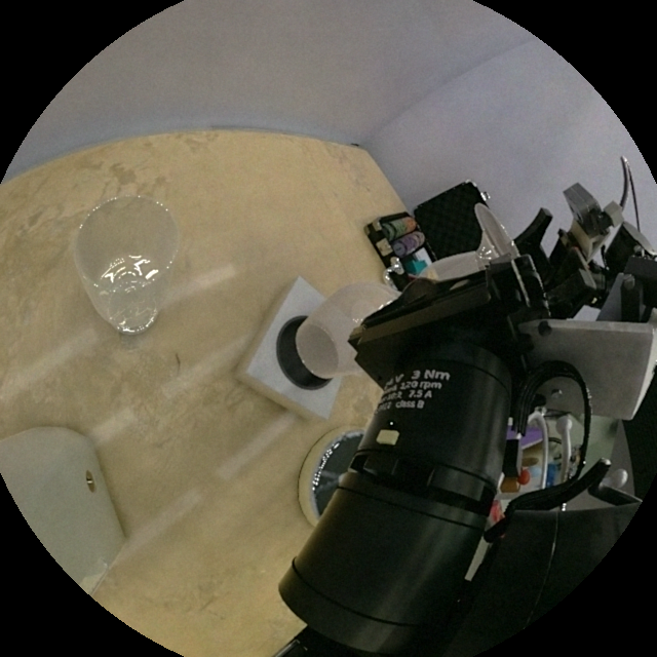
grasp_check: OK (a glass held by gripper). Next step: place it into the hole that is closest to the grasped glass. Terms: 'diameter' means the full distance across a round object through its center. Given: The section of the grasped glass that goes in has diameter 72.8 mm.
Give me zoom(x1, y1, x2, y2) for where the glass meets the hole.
zoom(200, 60, 610, 470)
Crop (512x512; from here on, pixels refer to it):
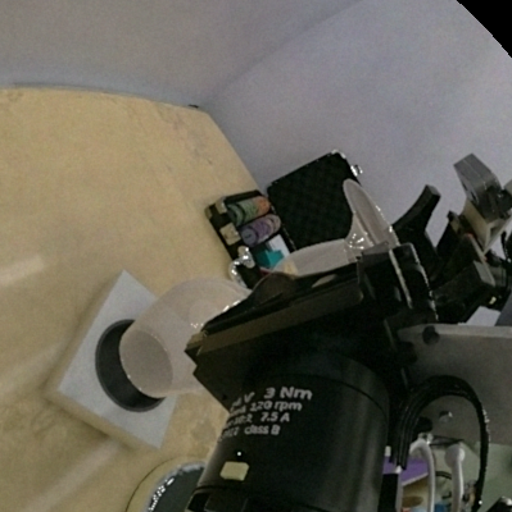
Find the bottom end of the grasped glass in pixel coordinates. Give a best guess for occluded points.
(148, 362)
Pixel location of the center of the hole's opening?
(137, 364)
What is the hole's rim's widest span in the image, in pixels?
87
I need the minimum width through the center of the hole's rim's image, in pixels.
69
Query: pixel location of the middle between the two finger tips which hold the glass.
(286, 281)
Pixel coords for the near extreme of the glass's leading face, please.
(123, 368)
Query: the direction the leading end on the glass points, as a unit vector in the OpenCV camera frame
[-0.71, 0.43, 0.56]
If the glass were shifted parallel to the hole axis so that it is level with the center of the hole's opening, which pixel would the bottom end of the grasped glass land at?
(141, 364)
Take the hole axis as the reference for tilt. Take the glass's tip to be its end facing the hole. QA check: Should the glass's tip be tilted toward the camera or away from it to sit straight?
The tip should be tilted 12° away from the camera.
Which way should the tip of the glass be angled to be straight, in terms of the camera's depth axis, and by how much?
Away from the camera, 12°
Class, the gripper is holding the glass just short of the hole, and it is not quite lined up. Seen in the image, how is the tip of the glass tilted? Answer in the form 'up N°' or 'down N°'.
down 9°
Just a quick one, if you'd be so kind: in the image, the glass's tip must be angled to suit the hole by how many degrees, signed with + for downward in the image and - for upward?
-9°
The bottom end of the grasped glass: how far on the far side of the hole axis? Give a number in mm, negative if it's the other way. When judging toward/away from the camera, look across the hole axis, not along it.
4.7
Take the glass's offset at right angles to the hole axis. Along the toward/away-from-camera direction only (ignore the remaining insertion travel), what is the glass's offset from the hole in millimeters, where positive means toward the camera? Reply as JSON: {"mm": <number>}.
{"mm": -4.7}
